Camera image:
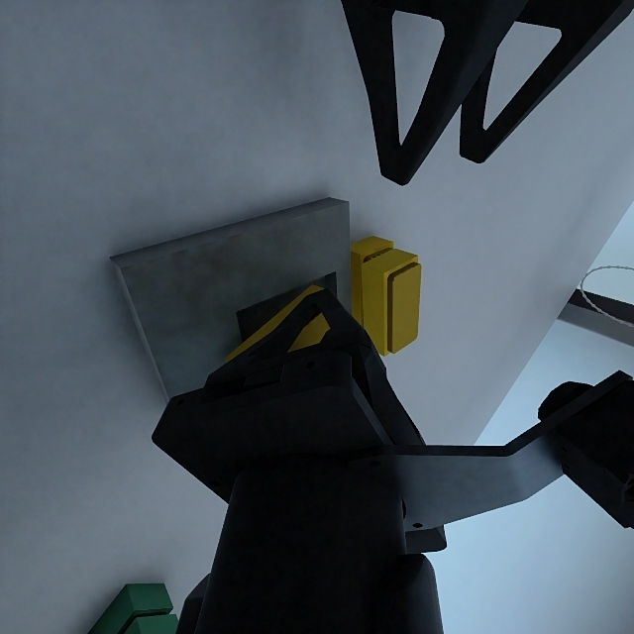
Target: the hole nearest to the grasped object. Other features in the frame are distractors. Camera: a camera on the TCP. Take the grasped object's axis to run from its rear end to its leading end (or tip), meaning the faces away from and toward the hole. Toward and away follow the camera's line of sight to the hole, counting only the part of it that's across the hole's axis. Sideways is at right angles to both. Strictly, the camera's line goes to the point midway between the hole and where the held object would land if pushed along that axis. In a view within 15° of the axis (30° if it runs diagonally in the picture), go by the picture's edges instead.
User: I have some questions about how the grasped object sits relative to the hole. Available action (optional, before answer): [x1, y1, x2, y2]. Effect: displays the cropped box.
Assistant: [180, 220, 440, 480]
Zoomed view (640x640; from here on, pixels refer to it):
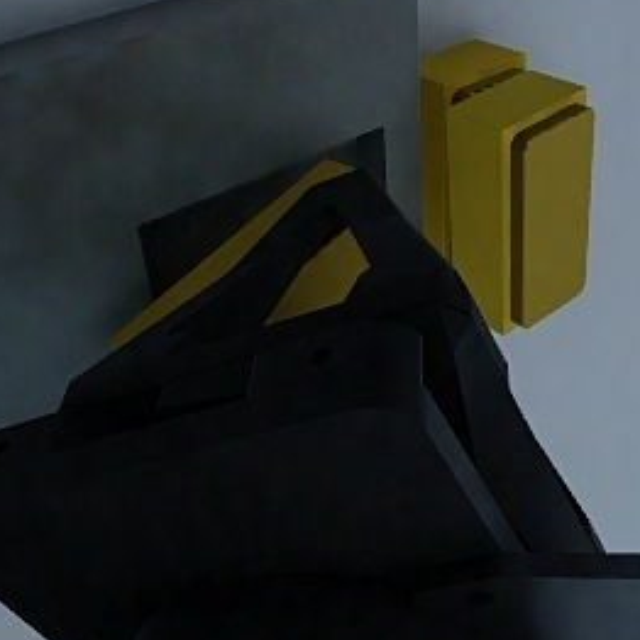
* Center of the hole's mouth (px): (279, 239)
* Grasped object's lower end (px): (256, 294)
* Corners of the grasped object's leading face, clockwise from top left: (107, 340), (326, 157), (382, 255), (186, 431)
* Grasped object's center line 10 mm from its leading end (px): (277, 308)
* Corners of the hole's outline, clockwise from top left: (137, 226), (384, 125), (389, 250), (166, 362)
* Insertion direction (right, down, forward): [-0.62, -0.37, 0.69]
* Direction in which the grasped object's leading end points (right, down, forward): [-0.53, -0.26, 0.81]
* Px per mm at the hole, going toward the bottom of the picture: 4.2
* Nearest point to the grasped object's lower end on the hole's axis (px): (295, 250)
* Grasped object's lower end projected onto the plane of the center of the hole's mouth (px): (240, 283)
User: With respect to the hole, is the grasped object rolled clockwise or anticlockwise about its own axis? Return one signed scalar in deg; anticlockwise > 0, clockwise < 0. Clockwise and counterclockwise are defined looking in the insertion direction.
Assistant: 20
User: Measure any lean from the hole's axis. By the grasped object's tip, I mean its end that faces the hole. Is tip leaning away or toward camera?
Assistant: away
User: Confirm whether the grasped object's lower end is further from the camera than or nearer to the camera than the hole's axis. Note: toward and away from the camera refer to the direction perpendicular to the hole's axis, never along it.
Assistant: Nearer
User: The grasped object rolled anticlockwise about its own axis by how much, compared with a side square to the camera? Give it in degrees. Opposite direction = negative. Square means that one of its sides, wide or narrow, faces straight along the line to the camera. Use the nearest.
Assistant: -17
